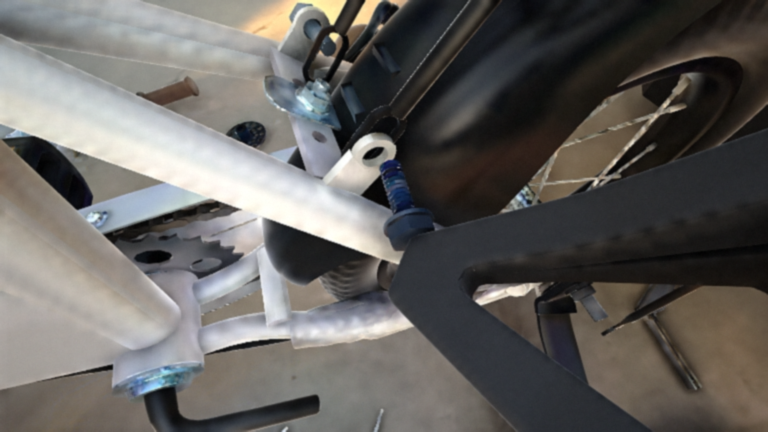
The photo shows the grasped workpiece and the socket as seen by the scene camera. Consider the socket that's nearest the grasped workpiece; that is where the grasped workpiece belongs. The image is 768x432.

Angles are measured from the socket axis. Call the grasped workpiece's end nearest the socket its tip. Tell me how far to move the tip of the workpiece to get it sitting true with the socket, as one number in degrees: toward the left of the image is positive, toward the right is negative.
8°
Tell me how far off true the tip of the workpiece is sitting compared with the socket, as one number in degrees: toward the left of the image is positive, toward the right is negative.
-8°
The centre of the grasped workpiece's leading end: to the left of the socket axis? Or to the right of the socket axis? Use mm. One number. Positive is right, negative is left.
2.2
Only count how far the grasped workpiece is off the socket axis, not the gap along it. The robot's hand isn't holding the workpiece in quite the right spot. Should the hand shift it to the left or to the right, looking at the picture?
It should shift it to the left.
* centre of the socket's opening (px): (375, 157)
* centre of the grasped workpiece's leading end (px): (390, 167)
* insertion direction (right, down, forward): [-0.36, -0.79, 0.50]
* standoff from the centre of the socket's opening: 5.2 mm
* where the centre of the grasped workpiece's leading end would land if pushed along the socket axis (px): (382, 153)
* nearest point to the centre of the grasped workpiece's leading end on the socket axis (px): (382, 171)
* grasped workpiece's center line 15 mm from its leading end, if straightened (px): (414, 212)
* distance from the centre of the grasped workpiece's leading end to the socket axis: 2.2 mm
